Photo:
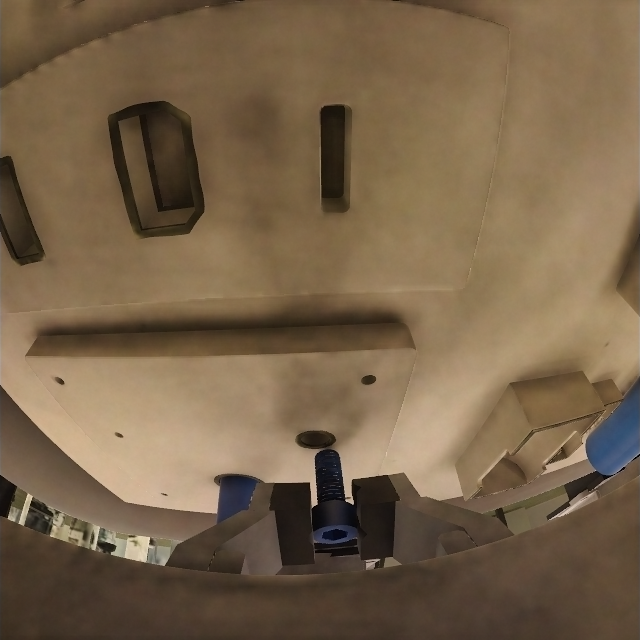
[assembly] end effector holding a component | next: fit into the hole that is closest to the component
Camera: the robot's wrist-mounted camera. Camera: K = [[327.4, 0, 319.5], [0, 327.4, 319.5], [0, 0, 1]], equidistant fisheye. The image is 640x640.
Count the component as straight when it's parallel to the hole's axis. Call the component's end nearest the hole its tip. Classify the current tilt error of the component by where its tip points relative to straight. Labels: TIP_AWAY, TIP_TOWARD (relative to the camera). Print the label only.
TIP_AWAY
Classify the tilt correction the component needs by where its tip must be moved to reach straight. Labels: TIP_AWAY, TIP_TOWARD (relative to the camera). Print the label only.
TIP_TOWARD
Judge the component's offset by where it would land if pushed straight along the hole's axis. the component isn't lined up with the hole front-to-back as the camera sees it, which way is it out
back, away from the camera
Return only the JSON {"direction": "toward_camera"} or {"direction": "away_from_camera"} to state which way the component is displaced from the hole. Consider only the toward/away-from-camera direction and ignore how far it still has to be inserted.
{"direction": "away_from_camera"}
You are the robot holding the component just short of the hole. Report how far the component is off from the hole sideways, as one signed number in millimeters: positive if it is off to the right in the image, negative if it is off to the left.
+3 mm
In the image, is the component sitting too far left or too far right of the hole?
Right
